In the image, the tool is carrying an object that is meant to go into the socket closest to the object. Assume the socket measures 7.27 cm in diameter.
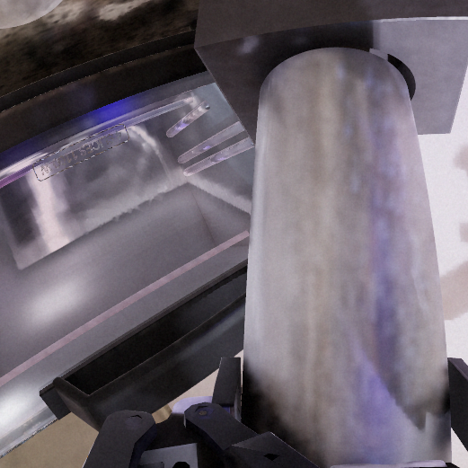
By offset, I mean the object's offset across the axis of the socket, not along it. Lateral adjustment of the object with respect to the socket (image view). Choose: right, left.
Right
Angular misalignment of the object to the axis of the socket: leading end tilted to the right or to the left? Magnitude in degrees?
1° right
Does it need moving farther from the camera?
Yes.
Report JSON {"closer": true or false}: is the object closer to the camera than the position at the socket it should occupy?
{"closer": true}
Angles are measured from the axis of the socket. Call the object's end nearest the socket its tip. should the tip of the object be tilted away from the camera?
no
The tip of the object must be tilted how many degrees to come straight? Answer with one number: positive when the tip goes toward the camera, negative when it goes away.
+5°
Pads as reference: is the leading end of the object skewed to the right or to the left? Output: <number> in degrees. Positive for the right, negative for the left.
-1
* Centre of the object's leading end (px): (334, 98)
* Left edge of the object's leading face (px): (260, 104)
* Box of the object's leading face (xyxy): [259, 45, 407, 139]
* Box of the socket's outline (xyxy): [269, 46, 415, 129]
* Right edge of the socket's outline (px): (415, 90)
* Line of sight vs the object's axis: 50°
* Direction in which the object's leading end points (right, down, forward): [0.00, -0.97, 0.24]
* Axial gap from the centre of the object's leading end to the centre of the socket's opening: 8.1 mm
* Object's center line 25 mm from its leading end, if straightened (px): (337, 143)
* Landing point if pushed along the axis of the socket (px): (332, 85)
